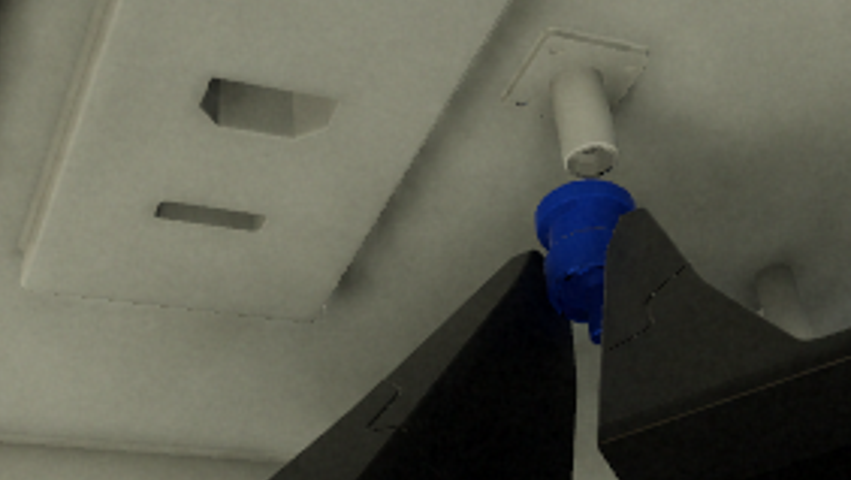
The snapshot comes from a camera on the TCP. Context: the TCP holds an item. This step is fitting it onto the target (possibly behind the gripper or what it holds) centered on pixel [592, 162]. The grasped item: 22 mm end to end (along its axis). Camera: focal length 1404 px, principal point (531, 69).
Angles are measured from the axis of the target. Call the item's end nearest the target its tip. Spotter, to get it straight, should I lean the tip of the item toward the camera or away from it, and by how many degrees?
Toward the camera, 6.9°
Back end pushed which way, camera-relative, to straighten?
Away from the camera.
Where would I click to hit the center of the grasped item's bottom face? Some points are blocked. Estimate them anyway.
(585, 211)
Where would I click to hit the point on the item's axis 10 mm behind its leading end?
(593, 266)
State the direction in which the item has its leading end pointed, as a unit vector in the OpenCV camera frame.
[-0.08, -0.68, 0.73]
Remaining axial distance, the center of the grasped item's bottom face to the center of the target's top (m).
0.008 m
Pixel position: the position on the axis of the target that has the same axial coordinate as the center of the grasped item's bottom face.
(601, 207)
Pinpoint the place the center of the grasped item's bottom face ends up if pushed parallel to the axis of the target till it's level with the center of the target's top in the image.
(576, 166)
